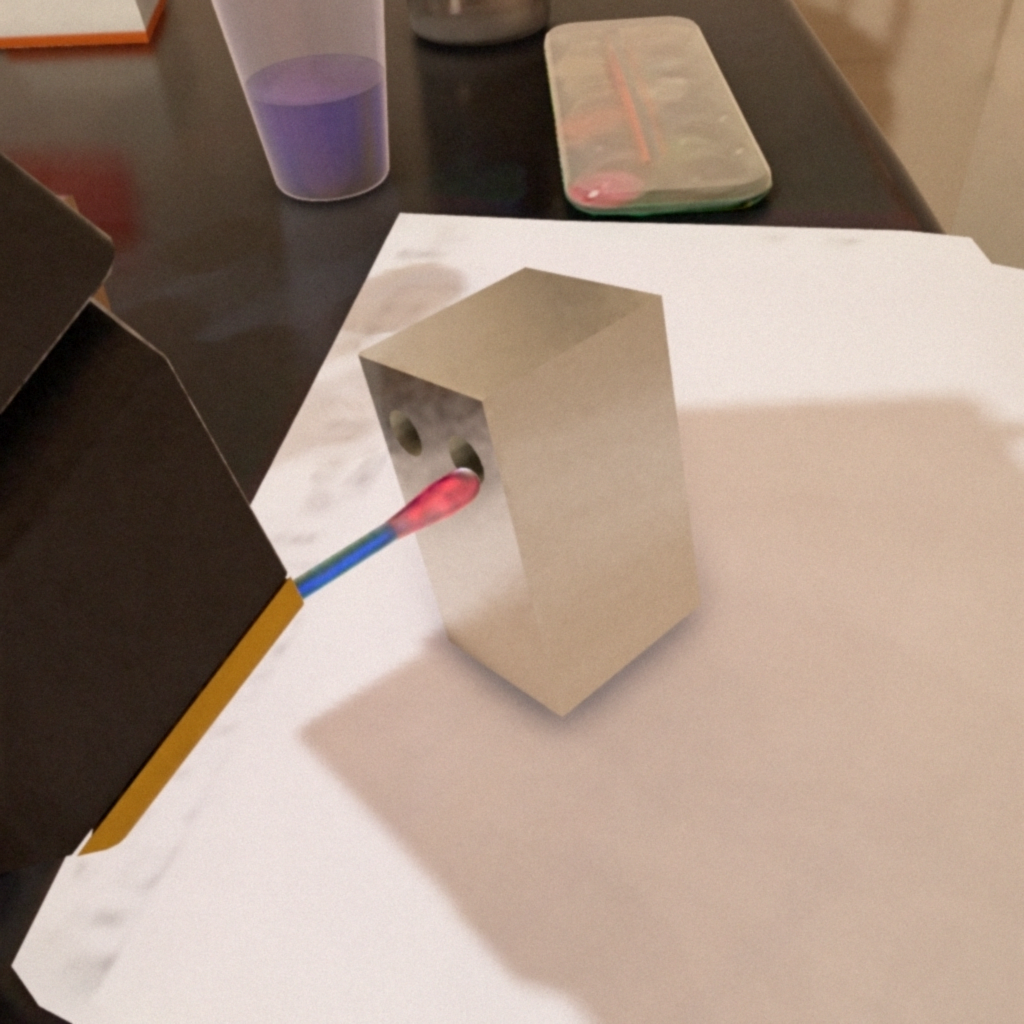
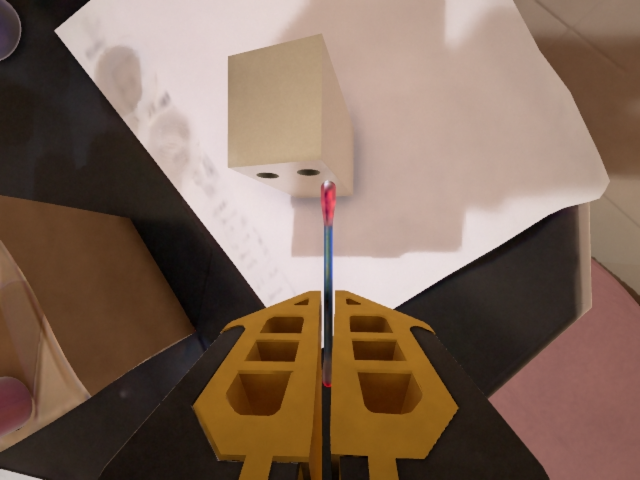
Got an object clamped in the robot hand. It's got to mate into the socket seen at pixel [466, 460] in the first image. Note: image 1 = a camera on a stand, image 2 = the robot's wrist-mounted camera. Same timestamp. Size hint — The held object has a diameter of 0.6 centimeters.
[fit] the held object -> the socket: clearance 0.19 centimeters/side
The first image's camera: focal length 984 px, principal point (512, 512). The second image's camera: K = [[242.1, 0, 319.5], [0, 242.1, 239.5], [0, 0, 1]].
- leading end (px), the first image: (476, 477)

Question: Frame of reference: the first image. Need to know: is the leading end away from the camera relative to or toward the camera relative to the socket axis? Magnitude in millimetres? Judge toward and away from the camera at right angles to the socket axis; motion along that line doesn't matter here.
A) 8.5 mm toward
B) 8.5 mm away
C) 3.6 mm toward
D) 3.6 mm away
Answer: A
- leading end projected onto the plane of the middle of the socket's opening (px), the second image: (328, 169)
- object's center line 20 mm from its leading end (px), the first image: (379, 538)
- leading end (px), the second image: (328, 180)
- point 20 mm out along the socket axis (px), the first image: (373, 517)
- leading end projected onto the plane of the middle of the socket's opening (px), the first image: (495, 465)
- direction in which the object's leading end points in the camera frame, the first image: [0.74, -0.49, 0.47]
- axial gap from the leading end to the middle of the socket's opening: 4.3 mm
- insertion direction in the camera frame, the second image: [0.01, -1.00, -0.01]
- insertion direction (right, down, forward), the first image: [0.74, -0.49, 0.46]
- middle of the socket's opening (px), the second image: (308, 172)
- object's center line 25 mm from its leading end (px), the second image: (328, 244)
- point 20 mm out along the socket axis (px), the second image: (308, 221)
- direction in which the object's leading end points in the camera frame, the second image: [0.00, -1.00, 0.00]

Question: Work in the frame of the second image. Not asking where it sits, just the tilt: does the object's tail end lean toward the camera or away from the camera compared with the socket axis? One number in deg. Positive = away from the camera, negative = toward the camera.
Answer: 0
